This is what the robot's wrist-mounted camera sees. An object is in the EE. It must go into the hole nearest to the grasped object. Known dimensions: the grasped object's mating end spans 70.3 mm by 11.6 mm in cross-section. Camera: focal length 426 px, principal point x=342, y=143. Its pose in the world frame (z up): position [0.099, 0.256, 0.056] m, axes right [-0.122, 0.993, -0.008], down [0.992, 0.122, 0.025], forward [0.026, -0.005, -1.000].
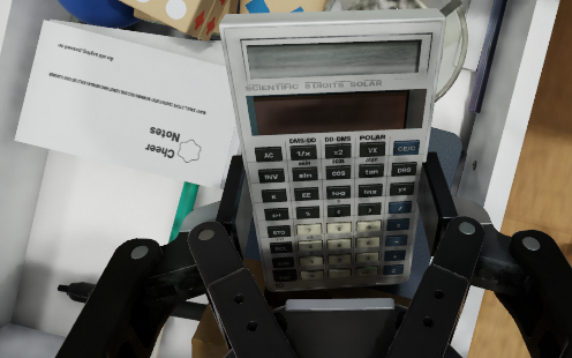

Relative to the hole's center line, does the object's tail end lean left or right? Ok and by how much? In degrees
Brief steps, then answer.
Leading end at x=337, y=279
50 mm back along its center line: x=336, y=208
If it were straight, that would be at x=359, y=210
The difference has a component of 22.5 px left
At about 2.3 px/mm, that's 22.5 / 2.3 = 9.8 mm
Its tail end leans asin(9.8 / 50) = 11° that way, so its leading end points right
So: left, 11°

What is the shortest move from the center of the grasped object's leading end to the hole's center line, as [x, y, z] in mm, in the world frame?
[6.4, 1.0, 9.2]

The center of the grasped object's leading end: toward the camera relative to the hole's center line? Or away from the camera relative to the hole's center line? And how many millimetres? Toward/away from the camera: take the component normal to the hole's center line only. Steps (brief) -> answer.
Leading end at x=337, y=279, hole at x=335, y=307
Gap along the axis ≈ 7.3 mm
Pushed straight in, it lands at x=335, y=287
Its miss has a component of 18.7 px away from the camera
Scale that way ≈ 1.73 px/mm
Offset = 18.7 / 1.73 = 10.8 mm
So: away, 10.8 mm

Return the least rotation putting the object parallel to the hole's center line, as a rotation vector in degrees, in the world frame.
[-7, -1, -10]

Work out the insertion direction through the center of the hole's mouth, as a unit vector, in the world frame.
[0.82, -0.10, -0.56]

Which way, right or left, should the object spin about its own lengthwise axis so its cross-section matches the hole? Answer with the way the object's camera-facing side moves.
left

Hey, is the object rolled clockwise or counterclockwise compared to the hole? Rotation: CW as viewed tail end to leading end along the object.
counterclockwise

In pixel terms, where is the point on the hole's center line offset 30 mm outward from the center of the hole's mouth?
x=347, y=270

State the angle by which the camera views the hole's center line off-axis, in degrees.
34°
